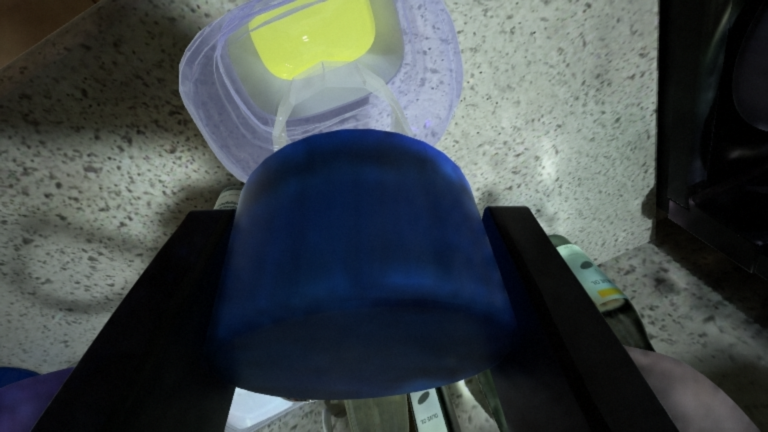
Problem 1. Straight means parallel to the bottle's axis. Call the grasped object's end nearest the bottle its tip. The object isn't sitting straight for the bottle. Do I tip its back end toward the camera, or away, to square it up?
Toward

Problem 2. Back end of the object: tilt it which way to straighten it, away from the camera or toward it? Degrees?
Toward the camera, 15°

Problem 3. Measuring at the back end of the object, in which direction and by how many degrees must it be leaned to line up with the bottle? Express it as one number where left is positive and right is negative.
-7°

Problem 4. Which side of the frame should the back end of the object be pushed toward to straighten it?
Right

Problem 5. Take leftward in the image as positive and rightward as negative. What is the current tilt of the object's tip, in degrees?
-7°
